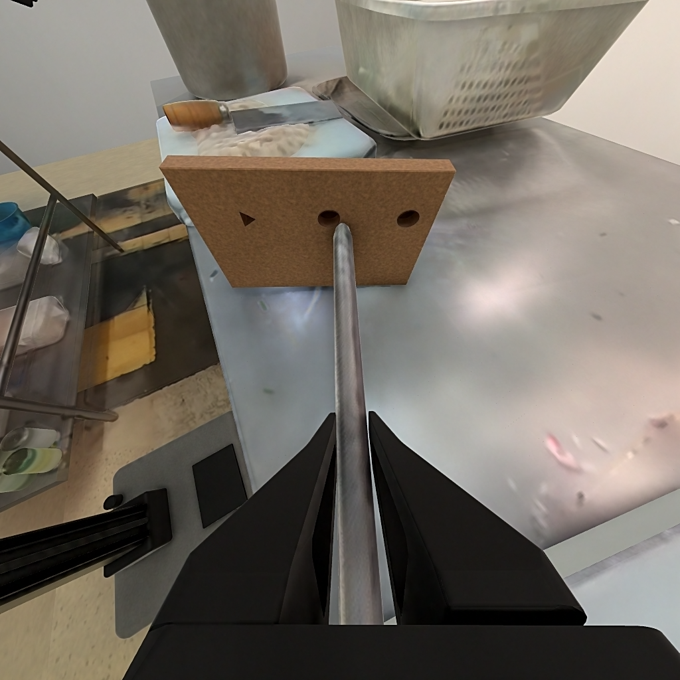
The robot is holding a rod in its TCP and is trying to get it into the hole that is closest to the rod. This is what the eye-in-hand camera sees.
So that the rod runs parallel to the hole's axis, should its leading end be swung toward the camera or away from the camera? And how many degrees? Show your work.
Leading end at (342, 225)
50 mm back along its center line: (344, 274)
If it were straight, that would be at (346, 270)
The difference has a component of 4.1 px away from the camera
At about 1.08 px/mm, that's 4.1 / 1.08 = 3.8 mm
Its tail end leans asin(3.8 / 50) = 4° that way, so its leading end points toward the camera
Answer: away, 4°

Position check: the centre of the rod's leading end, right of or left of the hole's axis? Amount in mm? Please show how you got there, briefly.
Leading end at (342, 225), hole at (328, 219)
Gap along the axis ≈ 1.8 mm
Pushed straight in, it lands at (342, 223)
Its miss has a component of 12.7 px right
Scale that way ≈ 1.26 px/mm
Offset = 12.7 / 1.26 = 10.1 mm
Answer: right, 10.1 mm

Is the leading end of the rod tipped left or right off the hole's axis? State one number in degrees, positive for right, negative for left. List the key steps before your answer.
Leading end at (342, 225)
50 mm back along its center line: (344, 274)
If it were straight, that would be at (346, 270)
The difference has a component of 1.6 px left
At about 1.44 px/mm, that's 1.6 / 1.44 = 1.1 mm
Its tail end leans asin(1.1 / 50) = 1° that way, so its leading end points right
Answer: 1

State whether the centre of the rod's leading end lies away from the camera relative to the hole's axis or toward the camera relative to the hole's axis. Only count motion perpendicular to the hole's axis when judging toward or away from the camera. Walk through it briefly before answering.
Leading end at (342, 225), hole at (328, 219)
Gap along the axis ≈ 1.8 mm
Pushed straight in, it lands at (342, 223)
Its miss has a component of 5.6 px away from the camera
Scale that way ≈ 1.22 px/mm
Offset = 5.6 / 1.22 = 4.6 mm
Answer: away

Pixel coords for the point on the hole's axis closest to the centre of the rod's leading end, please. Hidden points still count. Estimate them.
(329, 220)
